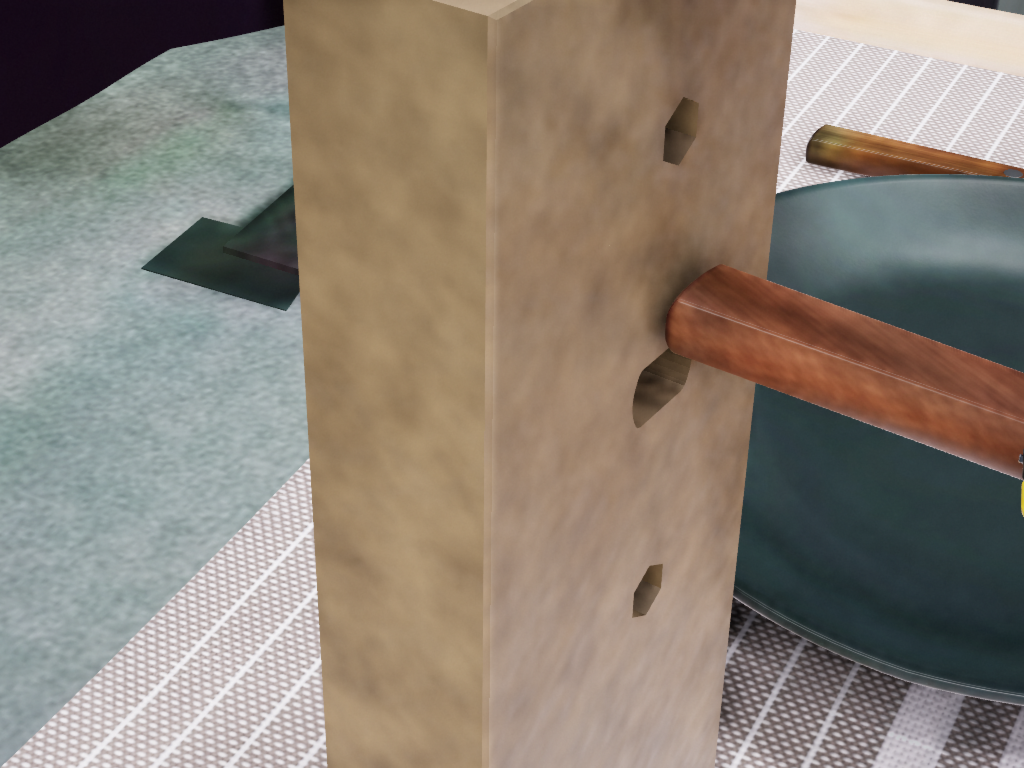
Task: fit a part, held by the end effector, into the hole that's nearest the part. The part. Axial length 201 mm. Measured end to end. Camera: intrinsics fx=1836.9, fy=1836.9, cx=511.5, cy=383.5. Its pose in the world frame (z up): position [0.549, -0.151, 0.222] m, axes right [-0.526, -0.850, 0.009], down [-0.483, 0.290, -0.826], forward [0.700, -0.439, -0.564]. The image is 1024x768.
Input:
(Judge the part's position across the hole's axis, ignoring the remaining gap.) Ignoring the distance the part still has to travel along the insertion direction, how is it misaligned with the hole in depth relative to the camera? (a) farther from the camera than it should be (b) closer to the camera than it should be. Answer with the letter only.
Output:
b
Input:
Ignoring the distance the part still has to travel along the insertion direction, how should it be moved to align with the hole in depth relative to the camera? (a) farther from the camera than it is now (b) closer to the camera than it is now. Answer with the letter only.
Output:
a
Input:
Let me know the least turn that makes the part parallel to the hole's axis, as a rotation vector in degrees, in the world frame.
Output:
[0, 0, 0]
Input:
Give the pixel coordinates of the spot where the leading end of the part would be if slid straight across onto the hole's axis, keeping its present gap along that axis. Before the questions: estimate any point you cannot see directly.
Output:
(666, 381)
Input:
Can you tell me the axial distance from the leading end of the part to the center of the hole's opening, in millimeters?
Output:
0.6
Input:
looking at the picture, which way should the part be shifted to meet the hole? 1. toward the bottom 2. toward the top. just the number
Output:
1
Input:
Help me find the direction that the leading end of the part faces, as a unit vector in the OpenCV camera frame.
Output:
[-0.82, -0.33, 0.46]
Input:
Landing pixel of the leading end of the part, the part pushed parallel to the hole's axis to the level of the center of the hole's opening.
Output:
(679, 301)
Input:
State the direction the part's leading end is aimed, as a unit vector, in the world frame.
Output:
[0.92, 0.40, 0.00]
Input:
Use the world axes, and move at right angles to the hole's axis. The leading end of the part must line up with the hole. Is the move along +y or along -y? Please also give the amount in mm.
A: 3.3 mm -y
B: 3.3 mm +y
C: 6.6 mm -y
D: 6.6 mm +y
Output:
B
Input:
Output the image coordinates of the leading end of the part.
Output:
(683, 302)
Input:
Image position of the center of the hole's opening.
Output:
(662, 380)
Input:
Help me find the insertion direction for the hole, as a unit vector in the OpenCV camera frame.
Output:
[-0.82, -0.33, 0.47]
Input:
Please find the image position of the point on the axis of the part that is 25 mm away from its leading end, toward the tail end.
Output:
(834, 356)
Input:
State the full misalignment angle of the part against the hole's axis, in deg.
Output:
0
